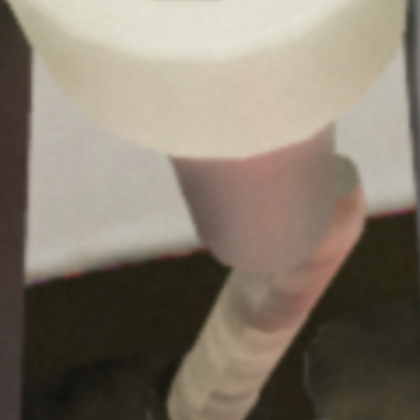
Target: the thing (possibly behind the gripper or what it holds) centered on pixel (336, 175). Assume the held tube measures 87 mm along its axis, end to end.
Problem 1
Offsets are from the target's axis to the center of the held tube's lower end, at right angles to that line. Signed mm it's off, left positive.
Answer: 6.8 mm
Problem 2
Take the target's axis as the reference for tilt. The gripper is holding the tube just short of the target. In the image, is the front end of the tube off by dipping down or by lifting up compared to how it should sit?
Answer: up
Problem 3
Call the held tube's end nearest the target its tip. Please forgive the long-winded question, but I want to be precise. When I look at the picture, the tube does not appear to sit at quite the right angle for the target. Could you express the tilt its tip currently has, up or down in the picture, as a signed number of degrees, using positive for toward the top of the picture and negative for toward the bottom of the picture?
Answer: +2°
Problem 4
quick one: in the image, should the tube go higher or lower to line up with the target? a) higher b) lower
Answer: a
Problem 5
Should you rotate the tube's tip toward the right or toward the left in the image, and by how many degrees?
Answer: Toward the left, 8°
